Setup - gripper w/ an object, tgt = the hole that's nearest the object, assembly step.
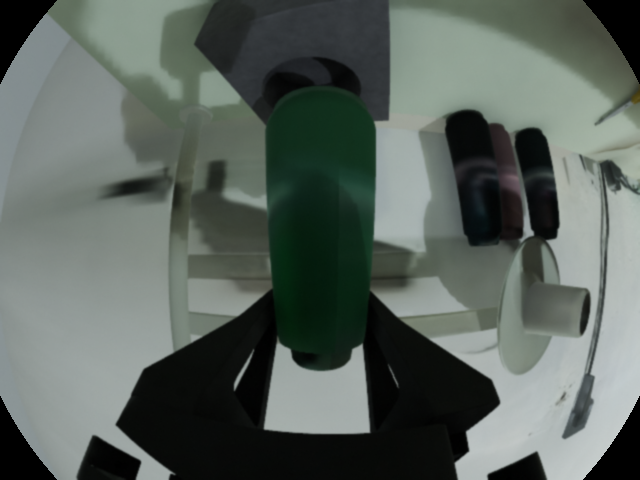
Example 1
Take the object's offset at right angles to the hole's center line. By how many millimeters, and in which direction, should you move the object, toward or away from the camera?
3.4 mm away from the camera
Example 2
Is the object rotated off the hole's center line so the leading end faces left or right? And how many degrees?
0°
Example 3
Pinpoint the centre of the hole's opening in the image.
(311, 92)
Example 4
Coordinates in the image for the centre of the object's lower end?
(320, 115)
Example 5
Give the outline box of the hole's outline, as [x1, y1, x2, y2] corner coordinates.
[261, 56, 361, 118]
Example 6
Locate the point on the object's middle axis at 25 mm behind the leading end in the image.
(320, 158)
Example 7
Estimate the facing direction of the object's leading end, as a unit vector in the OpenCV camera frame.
[0.00, -1.00, 0.09]
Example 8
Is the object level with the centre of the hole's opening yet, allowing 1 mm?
no
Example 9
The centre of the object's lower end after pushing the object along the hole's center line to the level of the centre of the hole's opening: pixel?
(320, 88)
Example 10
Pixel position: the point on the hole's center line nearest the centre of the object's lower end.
(310, 119)
